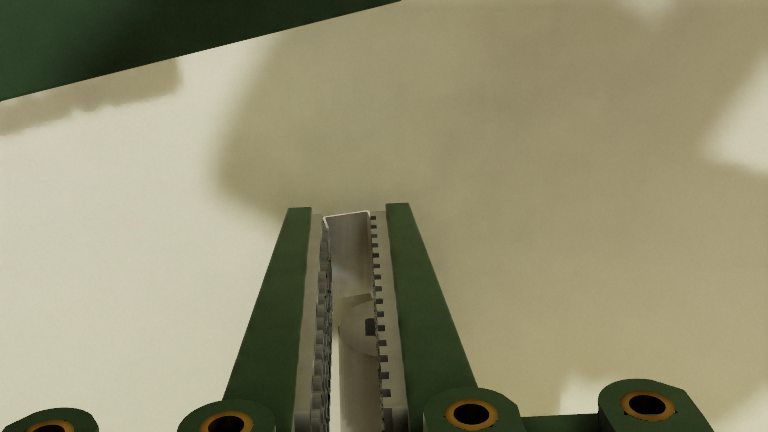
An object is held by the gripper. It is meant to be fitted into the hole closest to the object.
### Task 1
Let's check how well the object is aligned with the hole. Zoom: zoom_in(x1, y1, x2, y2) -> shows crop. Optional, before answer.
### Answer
zoom_in(150, 132, 450, 432)
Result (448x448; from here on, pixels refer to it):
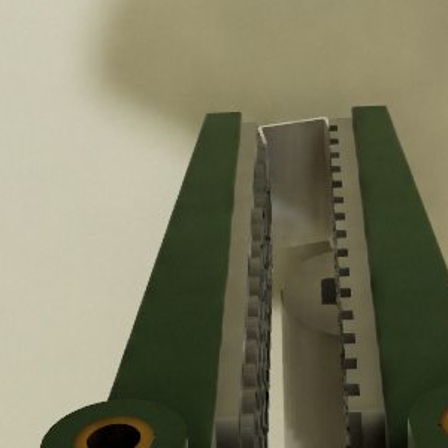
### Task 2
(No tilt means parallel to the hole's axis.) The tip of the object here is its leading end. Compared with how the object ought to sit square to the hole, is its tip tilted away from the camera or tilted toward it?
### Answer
Away from the camera
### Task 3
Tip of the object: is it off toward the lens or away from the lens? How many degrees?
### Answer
Away from the lens, 2.9°
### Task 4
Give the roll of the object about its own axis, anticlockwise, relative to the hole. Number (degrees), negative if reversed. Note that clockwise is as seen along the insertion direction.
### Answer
12.0
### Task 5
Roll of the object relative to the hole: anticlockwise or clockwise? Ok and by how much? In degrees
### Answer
anticlockwise, 12.0°
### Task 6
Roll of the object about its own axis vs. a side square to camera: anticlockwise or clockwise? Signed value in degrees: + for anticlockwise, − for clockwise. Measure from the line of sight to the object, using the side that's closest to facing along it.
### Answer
10.5
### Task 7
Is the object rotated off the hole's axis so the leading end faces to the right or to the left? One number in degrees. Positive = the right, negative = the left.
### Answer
1.7
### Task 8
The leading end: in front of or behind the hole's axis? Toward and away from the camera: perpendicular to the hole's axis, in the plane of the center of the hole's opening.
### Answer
in front
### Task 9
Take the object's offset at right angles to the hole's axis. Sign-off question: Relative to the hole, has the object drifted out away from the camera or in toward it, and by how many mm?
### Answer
In toward the camera, 10.5 mm
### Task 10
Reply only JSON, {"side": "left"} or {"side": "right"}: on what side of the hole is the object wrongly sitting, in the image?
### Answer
{"side": "left"}
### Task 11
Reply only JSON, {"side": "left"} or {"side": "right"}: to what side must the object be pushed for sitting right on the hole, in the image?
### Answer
{"side": "right"}
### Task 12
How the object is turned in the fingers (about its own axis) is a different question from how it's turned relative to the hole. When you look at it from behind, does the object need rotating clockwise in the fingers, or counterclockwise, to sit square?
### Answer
clockwise
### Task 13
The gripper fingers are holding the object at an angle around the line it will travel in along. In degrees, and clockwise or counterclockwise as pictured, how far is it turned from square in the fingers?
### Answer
11.5 degrees, counterclockwise
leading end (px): (302, 253)
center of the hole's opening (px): (360, 290)
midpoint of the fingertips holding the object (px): (300, 200)
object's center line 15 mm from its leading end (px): (297, 159)
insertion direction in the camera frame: [0.00, 0.89, 0.46]
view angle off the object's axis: 54.6°
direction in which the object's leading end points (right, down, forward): [0.03, 0.87, 0.50]
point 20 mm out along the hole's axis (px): (361, 173)
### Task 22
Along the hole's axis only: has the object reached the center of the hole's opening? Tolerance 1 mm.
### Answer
no
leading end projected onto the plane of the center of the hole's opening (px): (303, 332)
